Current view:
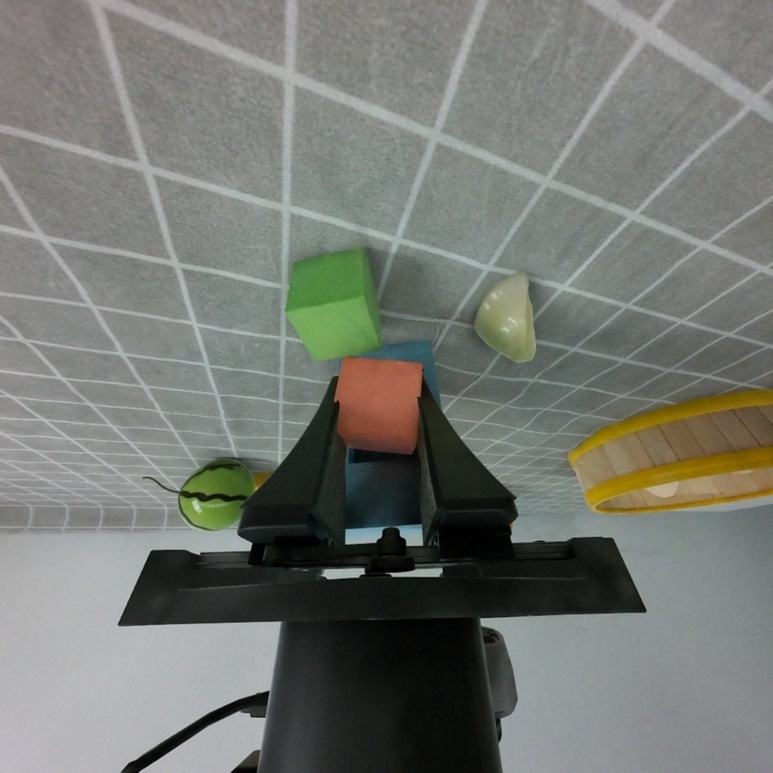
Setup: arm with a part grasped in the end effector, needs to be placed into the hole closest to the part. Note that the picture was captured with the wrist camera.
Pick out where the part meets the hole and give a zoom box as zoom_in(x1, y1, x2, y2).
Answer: zoom_in(290, 330, 460, 500)
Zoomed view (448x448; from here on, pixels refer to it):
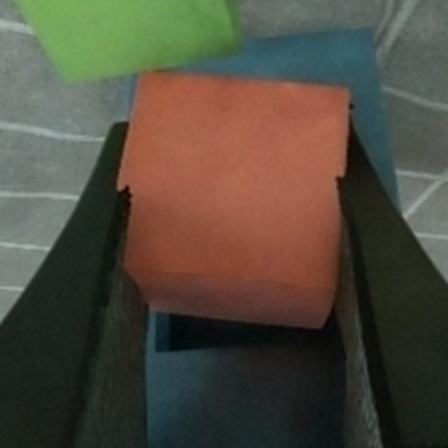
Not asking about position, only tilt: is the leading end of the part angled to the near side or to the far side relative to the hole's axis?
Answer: far side
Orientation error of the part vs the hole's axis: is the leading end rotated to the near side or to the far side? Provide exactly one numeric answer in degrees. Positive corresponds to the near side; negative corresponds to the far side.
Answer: -12
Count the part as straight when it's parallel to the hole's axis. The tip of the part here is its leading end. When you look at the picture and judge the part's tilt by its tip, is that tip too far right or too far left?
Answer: The tip is too far left.
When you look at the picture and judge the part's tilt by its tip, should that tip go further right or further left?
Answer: The tip should go further right.
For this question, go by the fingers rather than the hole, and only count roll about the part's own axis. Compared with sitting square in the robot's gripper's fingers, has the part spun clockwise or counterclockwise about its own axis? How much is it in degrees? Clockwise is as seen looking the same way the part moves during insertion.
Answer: 8° clockwise
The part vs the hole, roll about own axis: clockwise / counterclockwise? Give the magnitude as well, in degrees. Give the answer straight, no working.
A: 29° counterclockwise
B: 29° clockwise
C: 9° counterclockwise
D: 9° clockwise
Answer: D
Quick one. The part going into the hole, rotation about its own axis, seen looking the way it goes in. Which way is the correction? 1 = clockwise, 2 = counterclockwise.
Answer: 2
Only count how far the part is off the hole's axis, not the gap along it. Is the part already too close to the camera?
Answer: No
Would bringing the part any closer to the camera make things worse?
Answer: No
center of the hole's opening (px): (246, 259)
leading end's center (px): (240, 235)
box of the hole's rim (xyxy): [154, 173, 348, 355]
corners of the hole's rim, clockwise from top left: (159, 193), (329, 173), (348, 337), (154, 355)
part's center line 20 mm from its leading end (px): (235, 202)
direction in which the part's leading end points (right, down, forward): [0.02, 0.39, 0.92]
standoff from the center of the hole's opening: 6.0 mm
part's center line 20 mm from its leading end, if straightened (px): (221, 184)
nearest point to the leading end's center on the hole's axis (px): (241, 246)
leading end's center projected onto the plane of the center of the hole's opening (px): (245, 248)
